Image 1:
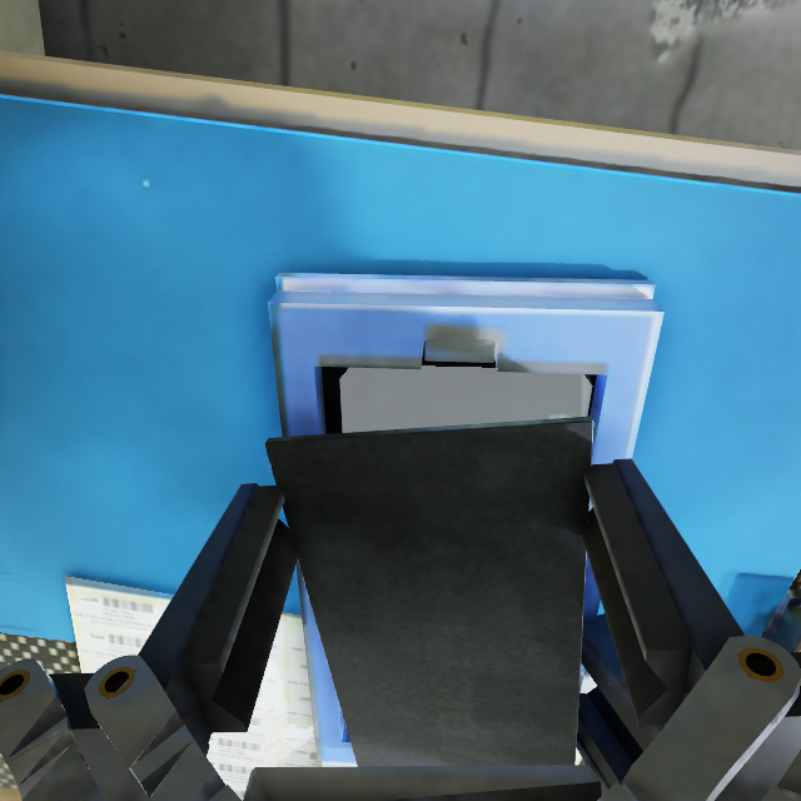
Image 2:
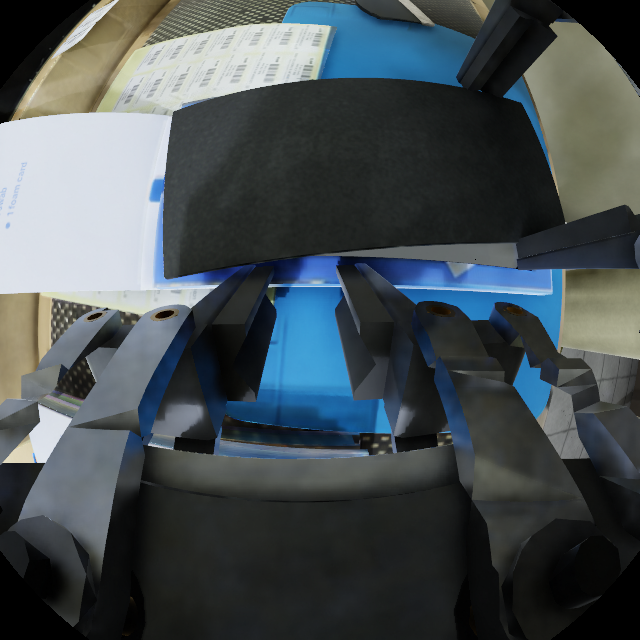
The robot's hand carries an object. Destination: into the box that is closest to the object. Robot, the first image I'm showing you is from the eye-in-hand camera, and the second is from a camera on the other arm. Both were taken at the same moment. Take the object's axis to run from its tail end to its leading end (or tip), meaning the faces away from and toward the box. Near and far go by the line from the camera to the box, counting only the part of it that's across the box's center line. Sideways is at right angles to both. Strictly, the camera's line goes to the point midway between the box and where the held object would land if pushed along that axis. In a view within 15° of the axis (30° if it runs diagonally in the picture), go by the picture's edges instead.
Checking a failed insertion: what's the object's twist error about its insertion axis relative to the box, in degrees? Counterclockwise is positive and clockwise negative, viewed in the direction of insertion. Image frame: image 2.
7°
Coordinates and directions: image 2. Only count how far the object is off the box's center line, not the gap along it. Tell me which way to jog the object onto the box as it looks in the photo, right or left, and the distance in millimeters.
Right, 3.2 millimeters
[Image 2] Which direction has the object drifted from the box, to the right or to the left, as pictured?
It has drifted to the left.
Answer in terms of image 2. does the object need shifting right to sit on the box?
yes
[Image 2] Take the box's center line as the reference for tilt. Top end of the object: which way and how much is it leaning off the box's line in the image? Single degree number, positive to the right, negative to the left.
-2°
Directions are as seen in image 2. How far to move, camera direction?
3.0 mm away from the camera.
